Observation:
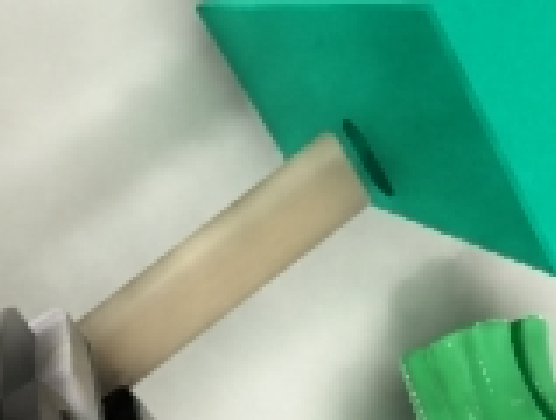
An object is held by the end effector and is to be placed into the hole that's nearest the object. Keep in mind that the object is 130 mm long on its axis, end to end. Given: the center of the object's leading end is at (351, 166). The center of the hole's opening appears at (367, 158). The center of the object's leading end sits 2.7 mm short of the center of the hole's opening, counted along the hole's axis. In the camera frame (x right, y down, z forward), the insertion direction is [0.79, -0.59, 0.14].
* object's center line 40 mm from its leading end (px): (142, 328)
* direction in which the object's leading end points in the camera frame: [0.79, -0.59, 0.15]
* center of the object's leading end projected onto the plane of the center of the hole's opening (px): (364, 155)
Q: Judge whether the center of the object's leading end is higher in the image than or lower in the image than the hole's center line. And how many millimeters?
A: higher, 0.6 mm
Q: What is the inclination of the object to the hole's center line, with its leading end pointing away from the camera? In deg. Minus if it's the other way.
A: 0
